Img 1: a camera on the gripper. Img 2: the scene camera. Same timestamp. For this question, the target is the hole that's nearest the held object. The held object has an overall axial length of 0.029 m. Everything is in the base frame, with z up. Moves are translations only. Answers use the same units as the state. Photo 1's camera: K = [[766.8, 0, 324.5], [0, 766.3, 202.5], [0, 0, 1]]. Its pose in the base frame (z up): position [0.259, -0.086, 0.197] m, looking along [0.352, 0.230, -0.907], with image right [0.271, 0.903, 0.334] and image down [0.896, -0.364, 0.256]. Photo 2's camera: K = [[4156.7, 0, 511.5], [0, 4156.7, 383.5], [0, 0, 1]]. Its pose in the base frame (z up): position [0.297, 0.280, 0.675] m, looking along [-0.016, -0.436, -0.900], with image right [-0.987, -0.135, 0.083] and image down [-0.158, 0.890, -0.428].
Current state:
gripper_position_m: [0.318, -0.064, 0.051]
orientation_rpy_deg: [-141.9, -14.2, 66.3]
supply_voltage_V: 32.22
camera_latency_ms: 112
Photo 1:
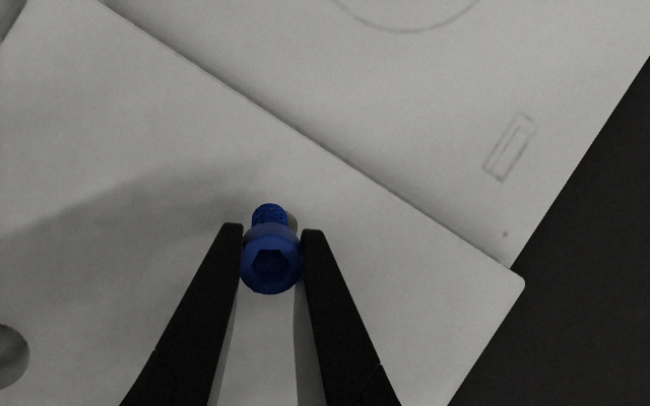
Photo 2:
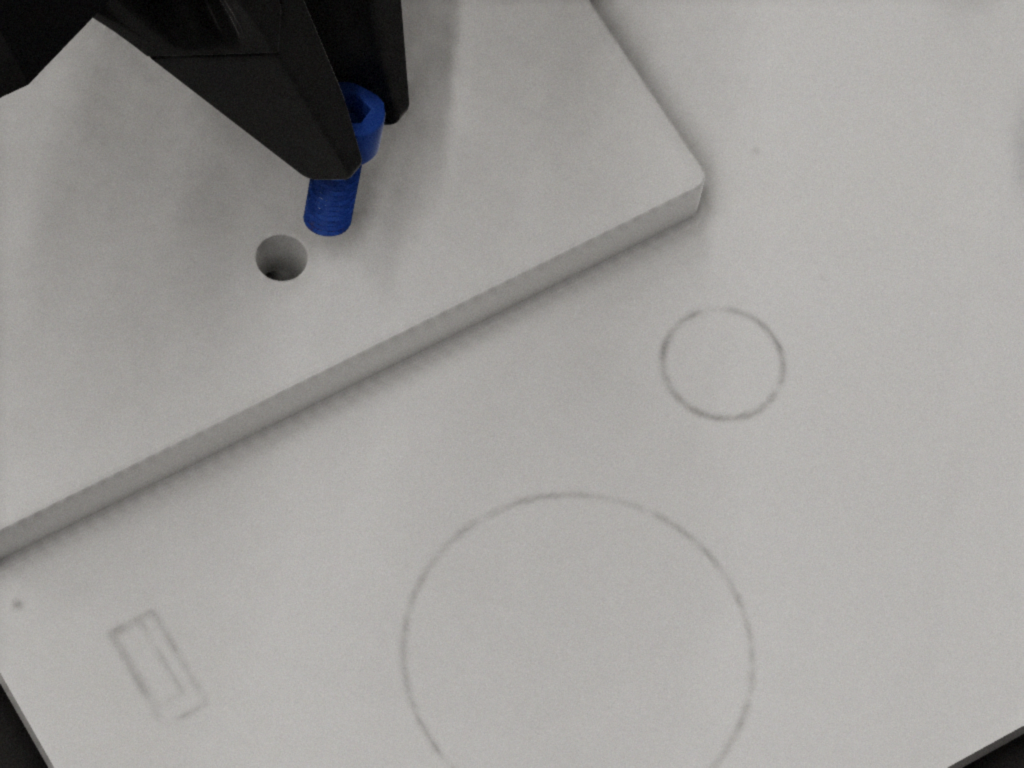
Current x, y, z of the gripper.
[0.318, -0.064, 0.051]

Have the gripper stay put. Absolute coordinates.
[0.318, -0.064, 0.051]
